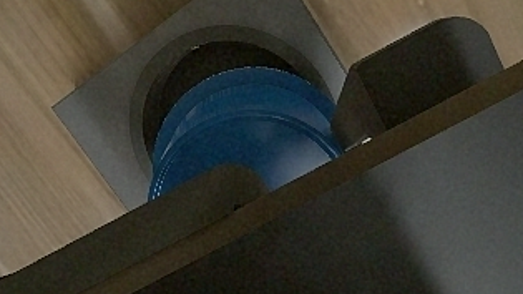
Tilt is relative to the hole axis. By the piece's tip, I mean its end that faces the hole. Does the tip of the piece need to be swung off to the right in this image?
Yes.

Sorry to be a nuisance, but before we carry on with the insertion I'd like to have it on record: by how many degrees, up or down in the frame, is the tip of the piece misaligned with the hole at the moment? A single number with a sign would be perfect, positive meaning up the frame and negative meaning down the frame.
-6°

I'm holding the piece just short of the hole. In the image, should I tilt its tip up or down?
Up

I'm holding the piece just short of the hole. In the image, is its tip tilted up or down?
Down

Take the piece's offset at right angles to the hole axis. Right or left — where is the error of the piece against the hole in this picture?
Right

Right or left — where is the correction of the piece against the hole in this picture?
Left

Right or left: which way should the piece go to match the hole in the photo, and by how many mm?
Left, 13 mm

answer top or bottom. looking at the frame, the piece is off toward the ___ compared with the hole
bottom
